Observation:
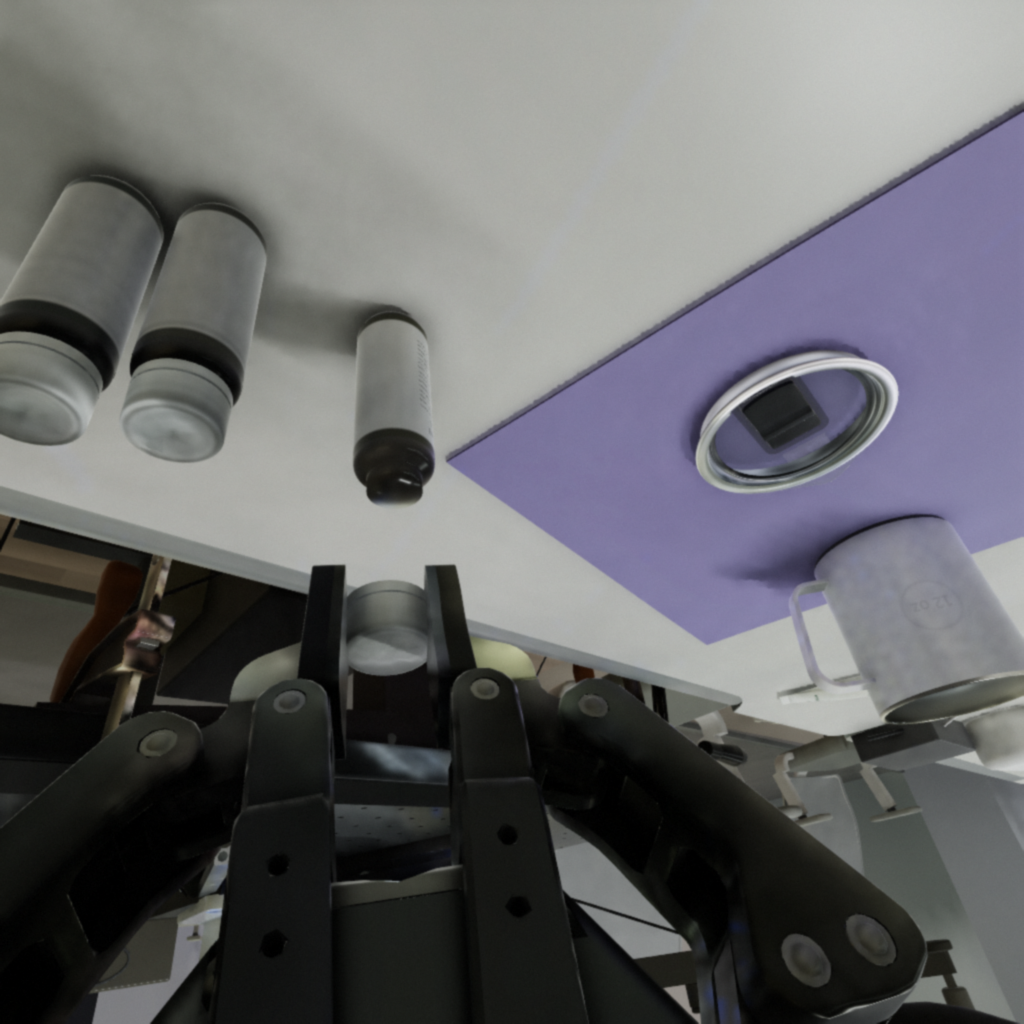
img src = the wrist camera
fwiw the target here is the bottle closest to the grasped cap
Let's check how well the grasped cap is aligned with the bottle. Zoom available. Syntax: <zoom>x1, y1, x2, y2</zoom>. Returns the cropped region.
<zoom>210, 390, 540, 720</zoom>
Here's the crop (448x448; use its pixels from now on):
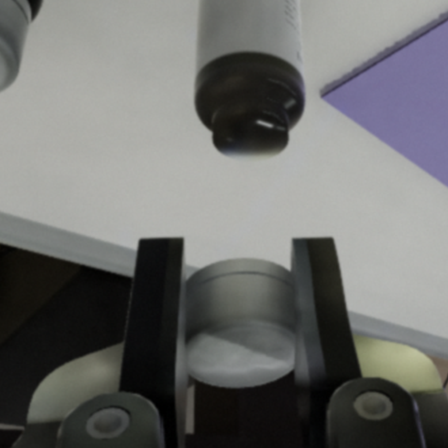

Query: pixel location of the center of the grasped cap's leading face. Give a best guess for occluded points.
(241, 293)

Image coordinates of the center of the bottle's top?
(250, 139)

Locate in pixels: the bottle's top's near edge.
(250, 115)

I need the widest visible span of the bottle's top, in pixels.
77 px

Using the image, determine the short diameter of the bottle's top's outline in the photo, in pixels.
46 px

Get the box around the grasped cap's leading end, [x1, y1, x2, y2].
[180, 256, 300, 327]

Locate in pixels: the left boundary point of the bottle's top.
(211, 139)

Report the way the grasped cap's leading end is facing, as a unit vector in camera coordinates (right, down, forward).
[-0.16, -0.70, 0.69]

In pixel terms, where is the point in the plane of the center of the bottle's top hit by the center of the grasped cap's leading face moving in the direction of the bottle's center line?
(240, 128)

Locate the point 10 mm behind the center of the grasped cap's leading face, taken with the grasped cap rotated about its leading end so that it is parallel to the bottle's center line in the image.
(241, 344)

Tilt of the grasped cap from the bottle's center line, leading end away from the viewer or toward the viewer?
Away

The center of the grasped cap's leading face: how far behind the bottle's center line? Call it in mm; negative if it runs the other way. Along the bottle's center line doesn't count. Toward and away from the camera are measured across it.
-4

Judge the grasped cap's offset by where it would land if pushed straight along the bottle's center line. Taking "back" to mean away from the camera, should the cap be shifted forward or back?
back
